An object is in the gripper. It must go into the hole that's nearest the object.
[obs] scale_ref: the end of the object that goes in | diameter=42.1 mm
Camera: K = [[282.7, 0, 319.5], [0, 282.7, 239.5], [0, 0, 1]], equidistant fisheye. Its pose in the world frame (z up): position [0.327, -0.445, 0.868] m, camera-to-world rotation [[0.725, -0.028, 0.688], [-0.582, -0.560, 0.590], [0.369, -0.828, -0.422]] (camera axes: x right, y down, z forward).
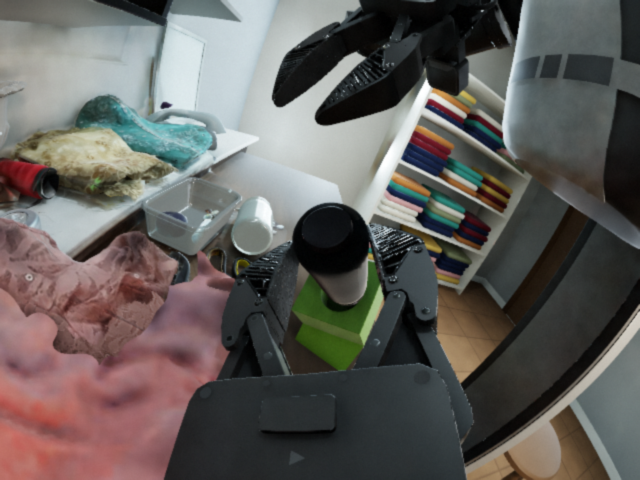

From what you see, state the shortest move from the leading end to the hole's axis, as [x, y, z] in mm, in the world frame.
[-4.4, 3.2, -4.2]
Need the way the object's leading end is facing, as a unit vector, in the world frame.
[0.73, 0.18, -0.66]
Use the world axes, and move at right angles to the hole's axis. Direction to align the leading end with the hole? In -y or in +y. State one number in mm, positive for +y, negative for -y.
3.2
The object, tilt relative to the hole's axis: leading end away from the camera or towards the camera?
away
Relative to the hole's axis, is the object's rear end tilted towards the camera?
yes
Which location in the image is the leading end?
(346, 288)
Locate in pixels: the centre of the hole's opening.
(341, 292)
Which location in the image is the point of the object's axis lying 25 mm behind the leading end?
(344, 281)
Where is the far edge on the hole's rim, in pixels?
(335, 275)
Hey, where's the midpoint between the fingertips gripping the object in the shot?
(332, 235)
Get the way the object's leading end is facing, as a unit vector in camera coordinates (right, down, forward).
[0.18, 0.43, 0.88]
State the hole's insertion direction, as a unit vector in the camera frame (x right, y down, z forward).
[0.23, 0.58, 0.78]
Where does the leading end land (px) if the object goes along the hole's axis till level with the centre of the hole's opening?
(347, 290)
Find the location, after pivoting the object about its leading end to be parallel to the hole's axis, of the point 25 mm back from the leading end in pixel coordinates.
(342, 276)
